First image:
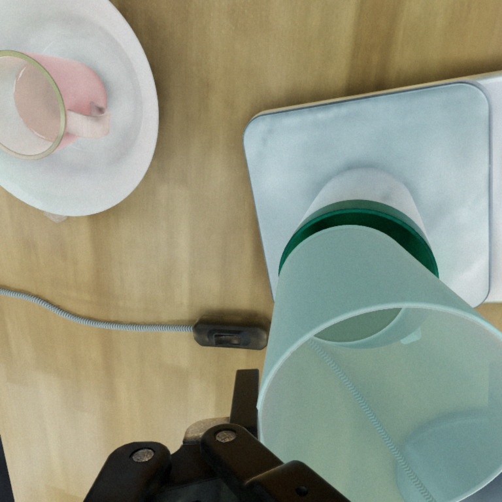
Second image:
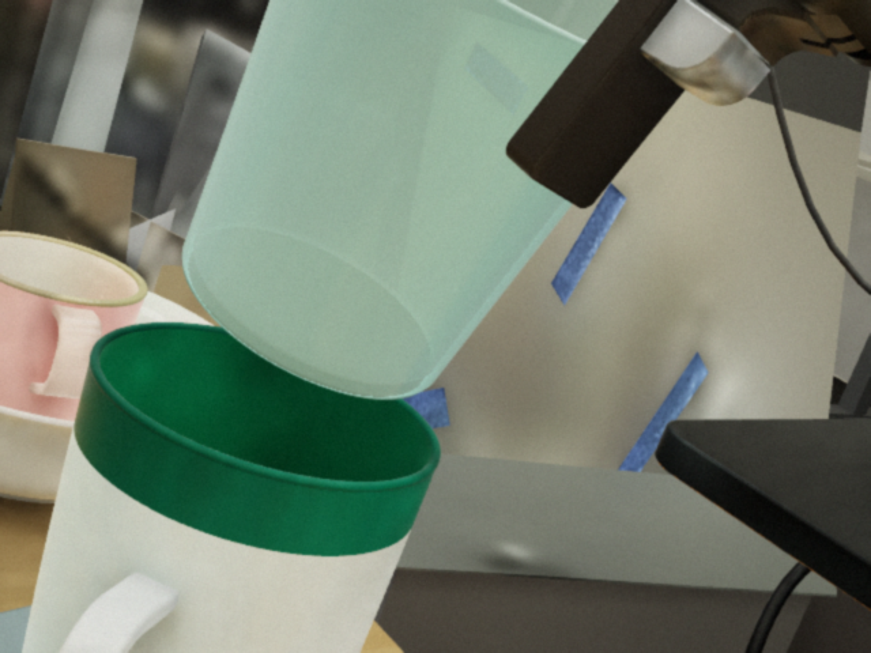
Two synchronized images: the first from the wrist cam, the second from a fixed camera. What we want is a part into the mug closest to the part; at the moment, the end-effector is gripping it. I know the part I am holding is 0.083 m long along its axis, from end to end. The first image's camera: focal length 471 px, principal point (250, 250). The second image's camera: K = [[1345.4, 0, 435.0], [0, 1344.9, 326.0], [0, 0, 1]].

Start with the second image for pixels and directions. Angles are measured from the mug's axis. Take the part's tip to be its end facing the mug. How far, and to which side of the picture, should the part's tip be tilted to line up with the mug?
9° to the right
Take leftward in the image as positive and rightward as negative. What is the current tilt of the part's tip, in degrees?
9°
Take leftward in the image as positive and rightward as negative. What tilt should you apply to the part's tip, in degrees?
-9°
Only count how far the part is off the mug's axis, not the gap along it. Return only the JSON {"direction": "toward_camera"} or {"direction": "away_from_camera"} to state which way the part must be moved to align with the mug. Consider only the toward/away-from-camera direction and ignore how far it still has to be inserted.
{"direction": "toward_camera"}
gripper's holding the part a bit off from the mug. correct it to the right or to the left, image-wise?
to the left
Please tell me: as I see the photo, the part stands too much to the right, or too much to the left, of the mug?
Too much to the right
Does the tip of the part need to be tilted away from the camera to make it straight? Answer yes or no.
no
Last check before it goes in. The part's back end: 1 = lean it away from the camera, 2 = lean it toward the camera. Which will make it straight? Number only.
1
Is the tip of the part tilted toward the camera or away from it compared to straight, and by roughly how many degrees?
Away from the camera, 9°
